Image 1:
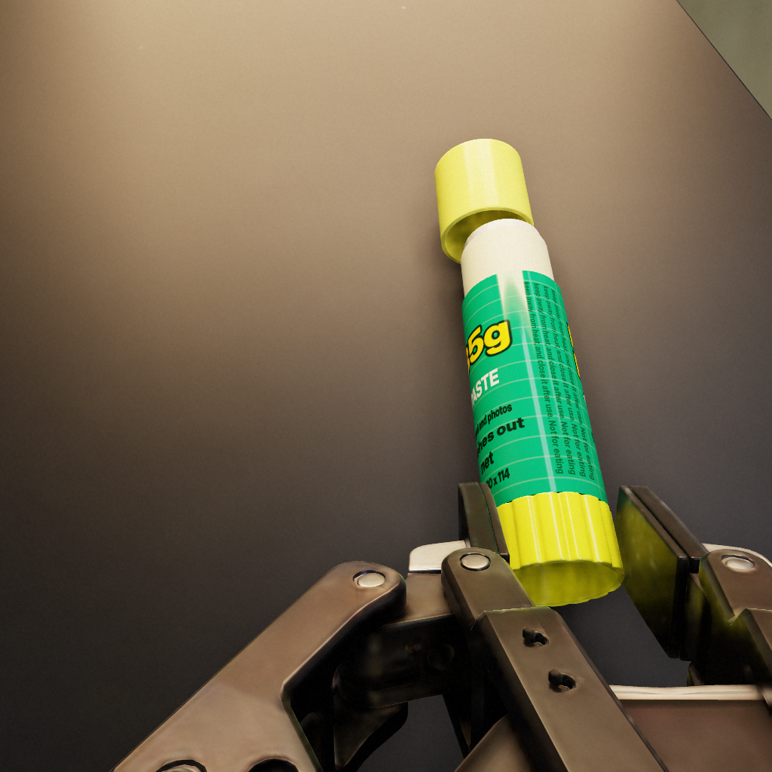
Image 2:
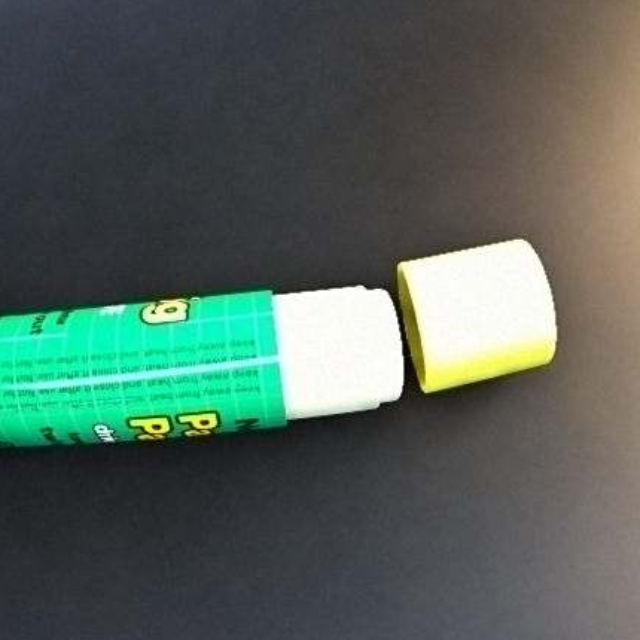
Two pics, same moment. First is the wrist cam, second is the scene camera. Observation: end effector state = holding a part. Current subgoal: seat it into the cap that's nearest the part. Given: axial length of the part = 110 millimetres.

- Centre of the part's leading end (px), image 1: (502, 247)
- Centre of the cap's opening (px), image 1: (487, 238)
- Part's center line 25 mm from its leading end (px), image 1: (511, 306)
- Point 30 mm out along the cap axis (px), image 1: (499, 317)
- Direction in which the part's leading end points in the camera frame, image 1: [-0.02, -0.81, 0.58]
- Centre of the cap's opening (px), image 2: (411, 328)
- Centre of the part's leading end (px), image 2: (390, 344)
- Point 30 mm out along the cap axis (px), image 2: (282, 354)
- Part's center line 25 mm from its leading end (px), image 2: (276, 358)
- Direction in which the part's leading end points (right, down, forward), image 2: [0.99, -0.10, 0.12]
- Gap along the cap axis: 5.8 mm
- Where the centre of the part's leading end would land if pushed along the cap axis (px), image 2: (415, 339)
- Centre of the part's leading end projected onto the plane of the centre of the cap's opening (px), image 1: (499, 233)
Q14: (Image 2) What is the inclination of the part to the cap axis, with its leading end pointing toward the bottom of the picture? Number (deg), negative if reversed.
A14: 4
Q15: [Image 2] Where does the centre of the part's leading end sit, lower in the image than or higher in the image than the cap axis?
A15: Lower
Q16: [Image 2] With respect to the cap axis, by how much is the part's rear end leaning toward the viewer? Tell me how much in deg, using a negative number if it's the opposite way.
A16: 7
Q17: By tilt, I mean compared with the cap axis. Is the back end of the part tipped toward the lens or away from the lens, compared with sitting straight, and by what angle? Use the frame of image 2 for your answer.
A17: Toward the lens, 7°
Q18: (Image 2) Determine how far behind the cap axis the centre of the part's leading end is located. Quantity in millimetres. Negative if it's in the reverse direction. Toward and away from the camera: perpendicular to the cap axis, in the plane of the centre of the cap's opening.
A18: -3.7
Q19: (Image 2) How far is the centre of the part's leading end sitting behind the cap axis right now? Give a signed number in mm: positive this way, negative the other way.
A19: -3.7
